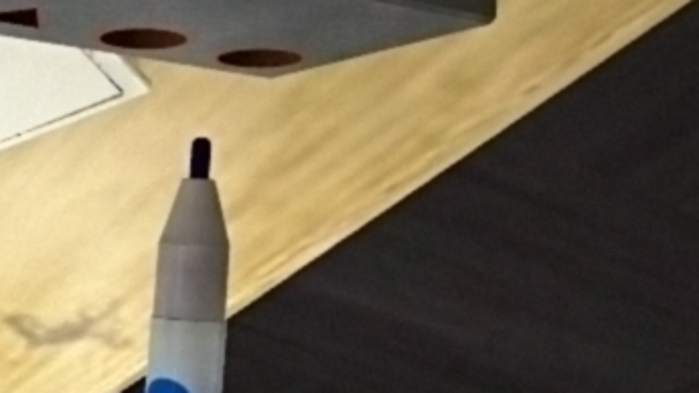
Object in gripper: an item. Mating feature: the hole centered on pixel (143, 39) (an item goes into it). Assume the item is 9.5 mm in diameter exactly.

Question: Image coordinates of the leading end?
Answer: x=202, y=137
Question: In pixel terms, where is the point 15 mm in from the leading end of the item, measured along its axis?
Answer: x=193, y=260
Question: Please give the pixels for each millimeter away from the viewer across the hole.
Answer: 1.9
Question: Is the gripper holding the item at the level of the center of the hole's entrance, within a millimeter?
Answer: No
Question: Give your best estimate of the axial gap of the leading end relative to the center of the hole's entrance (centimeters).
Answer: 1.17 cm
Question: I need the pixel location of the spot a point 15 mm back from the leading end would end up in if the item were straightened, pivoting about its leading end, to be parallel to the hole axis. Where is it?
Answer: x=195, y=260
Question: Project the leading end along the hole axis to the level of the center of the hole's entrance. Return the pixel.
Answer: x=207, y=40
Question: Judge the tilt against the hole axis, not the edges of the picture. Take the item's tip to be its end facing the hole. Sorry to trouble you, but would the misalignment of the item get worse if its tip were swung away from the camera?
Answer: No
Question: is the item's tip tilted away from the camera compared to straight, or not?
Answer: no
